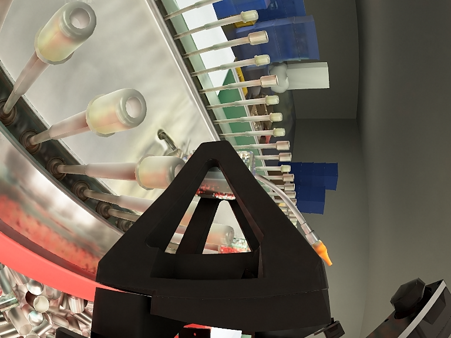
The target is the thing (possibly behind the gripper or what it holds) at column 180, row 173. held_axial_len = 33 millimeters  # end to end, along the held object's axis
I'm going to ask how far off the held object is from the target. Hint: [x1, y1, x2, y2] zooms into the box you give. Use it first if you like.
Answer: [140, 100, 310, 270]
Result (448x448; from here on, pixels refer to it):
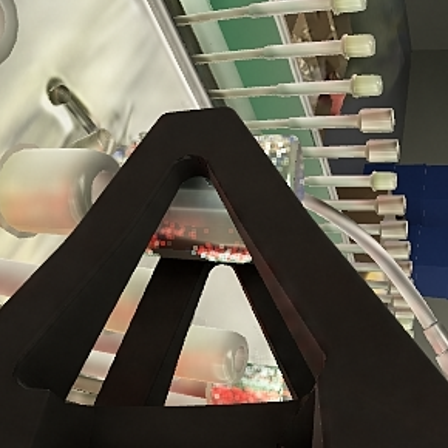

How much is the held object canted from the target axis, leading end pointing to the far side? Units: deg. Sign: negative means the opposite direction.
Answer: -13

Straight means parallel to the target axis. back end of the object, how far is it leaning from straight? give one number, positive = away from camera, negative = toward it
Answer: +13°

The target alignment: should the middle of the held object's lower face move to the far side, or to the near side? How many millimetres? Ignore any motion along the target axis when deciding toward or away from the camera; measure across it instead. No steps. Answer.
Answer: far side, 5.5 mm

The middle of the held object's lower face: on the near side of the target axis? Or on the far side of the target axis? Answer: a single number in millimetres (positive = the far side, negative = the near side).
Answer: -5.5

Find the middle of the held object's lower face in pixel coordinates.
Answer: [142, 193]

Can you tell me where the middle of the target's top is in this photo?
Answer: [107, 193]

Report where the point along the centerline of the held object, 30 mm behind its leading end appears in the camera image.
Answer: [286, 200]

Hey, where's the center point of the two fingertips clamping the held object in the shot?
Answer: [209, 161]

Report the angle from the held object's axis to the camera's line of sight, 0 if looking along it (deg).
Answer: 70 degrees

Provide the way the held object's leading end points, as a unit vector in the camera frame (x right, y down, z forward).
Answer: [-0.98, -0.04, 0.20]

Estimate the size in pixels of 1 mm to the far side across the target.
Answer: 2.6

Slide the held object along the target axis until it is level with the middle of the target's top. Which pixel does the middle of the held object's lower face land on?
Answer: [92, 191]

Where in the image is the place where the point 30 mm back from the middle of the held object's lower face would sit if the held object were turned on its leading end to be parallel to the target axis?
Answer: [278, 200]
